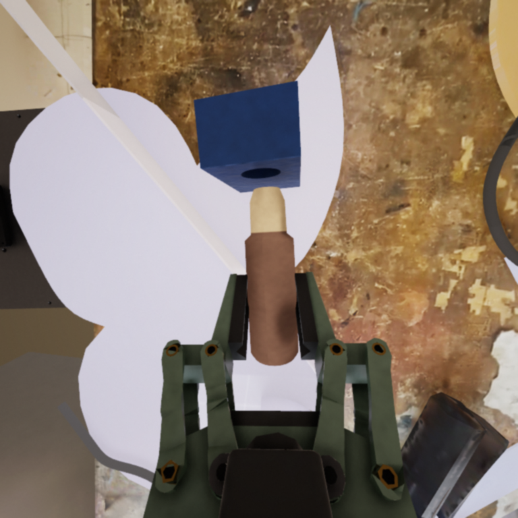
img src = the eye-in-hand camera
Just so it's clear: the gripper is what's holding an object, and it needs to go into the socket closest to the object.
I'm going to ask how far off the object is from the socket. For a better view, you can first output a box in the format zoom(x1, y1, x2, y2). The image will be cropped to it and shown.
zoom(190, 90, 420, 320)
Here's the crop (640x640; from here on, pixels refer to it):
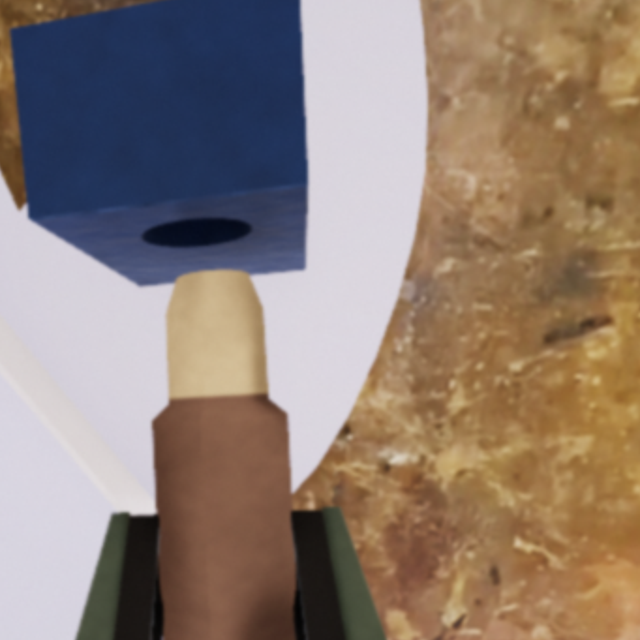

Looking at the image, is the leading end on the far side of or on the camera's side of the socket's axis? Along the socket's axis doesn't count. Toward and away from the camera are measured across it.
Camera's side

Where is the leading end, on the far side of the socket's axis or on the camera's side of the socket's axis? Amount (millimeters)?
8.6 mm to the camera's side

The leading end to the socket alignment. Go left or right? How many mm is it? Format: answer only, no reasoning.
3.3 mm left

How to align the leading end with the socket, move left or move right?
Left

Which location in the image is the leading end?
[212, 273]

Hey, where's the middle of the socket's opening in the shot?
[196, 233]

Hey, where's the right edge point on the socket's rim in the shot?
[252, 229]

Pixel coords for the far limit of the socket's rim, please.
[198, 246]

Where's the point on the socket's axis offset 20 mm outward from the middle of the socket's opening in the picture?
[202, 313]

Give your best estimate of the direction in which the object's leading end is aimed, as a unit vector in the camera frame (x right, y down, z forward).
[-0.06, -0.99, -0.10]

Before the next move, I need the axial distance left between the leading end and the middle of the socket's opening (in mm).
11.7

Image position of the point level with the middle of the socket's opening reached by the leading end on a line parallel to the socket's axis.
[209, 224]

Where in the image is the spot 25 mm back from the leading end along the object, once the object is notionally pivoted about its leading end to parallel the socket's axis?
[219, 377]

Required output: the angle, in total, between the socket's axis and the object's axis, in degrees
1.4
